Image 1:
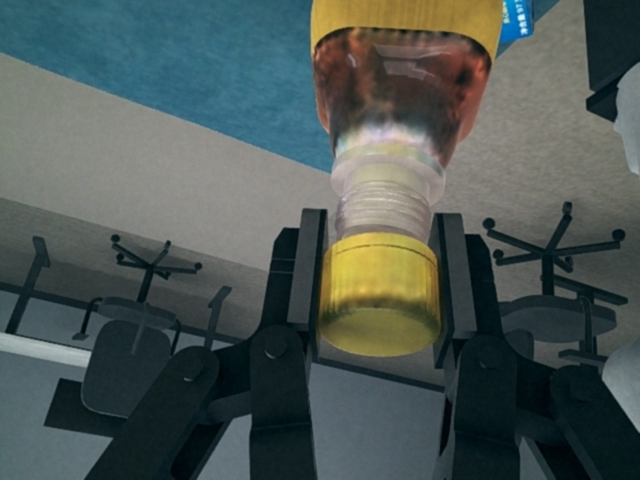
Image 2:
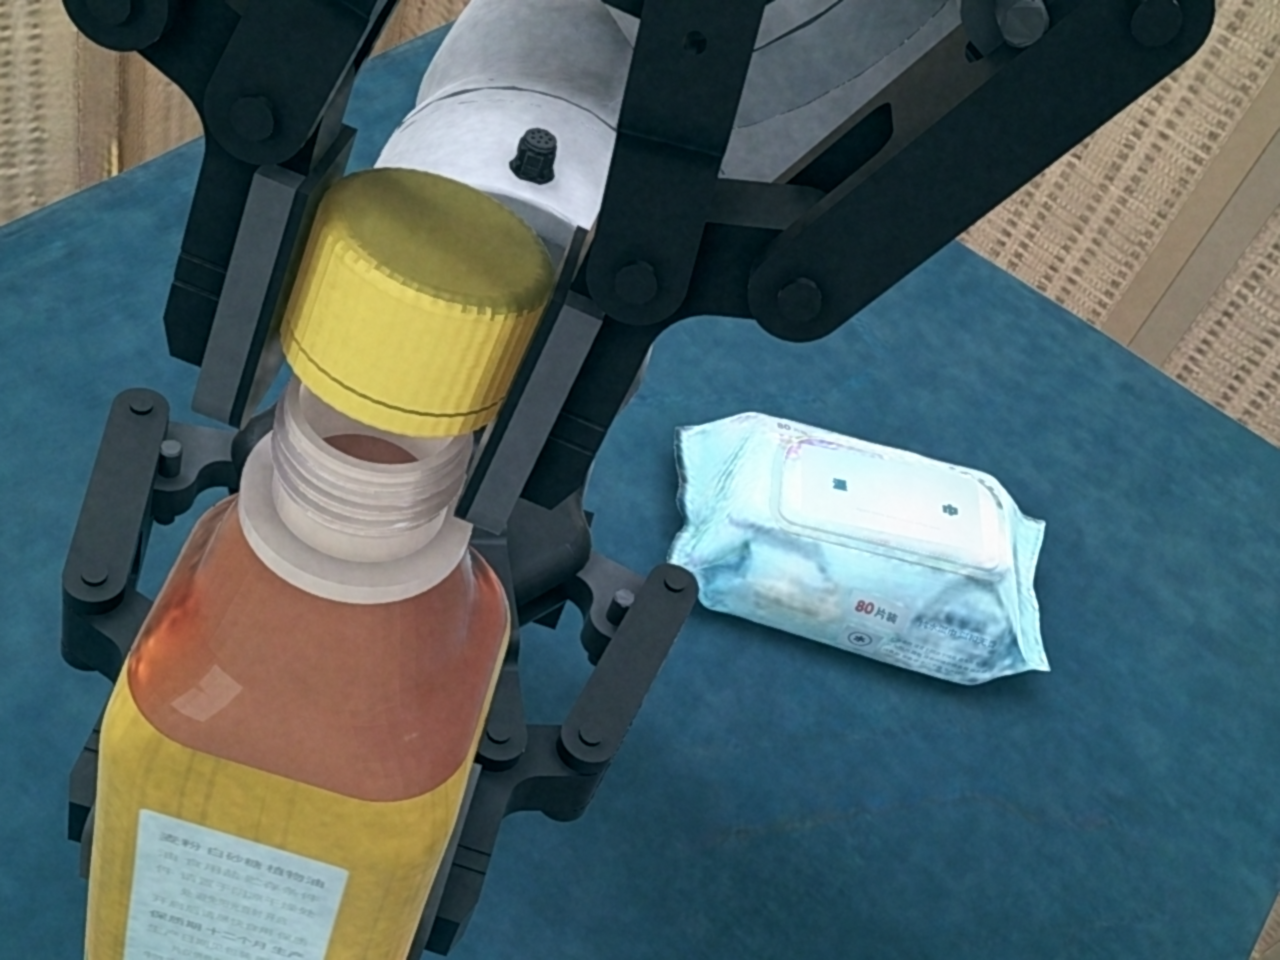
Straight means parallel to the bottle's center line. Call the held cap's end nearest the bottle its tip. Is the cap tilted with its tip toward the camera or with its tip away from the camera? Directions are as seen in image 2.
It's tilted 8.3° with its tip toward the camera.
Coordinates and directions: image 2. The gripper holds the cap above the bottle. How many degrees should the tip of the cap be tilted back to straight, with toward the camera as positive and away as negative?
-8.3°
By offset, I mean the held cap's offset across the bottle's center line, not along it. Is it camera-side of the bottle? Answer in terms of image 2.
No.
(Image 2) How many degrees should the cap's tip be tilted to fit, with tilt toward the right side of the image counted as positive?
6.3°
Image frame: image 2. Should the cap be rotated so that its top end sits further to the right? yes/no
no
